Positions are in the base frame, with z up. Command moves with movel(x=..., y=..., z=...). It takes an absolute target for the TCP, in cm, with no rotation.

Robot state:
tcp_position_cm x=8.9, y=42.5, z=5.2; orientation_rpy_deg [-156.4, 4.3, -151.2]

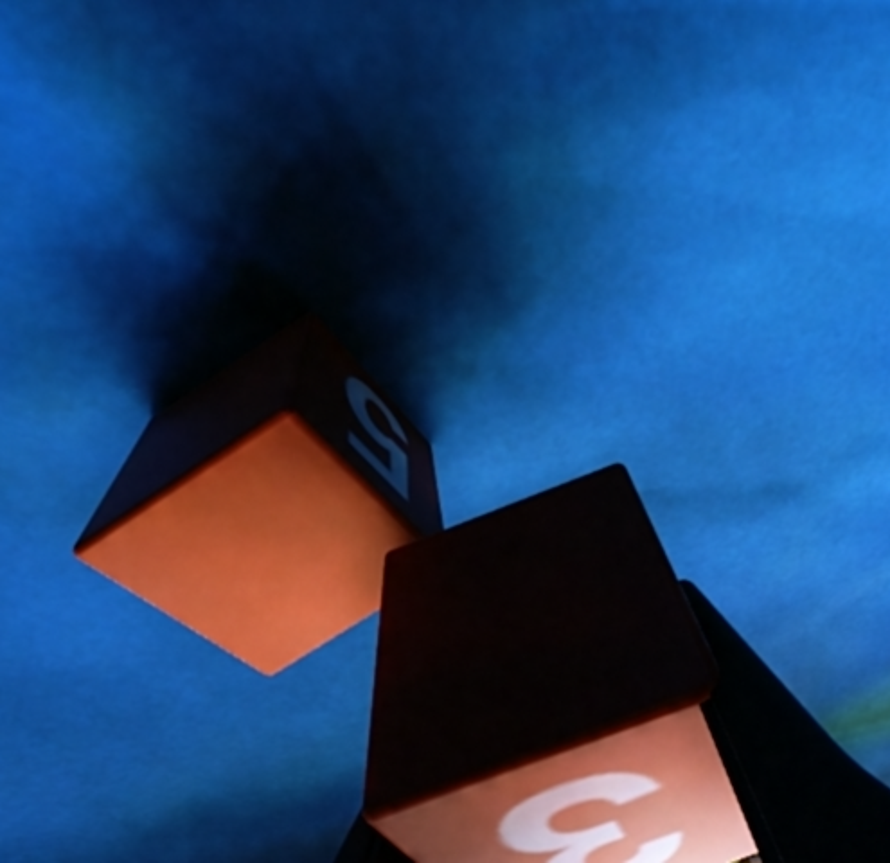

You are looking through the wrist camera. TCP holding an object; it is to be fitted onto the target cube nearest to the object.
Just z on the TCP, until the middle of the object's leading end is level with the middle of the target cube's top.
movel(x=8.9, y=42.5, z=4.7)

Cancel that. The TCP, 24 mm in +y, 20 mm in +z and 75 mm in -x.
movel(x=1.4, y=44.9, z=7.2)

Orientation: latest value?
[-156.4, 4.3, -151.2]
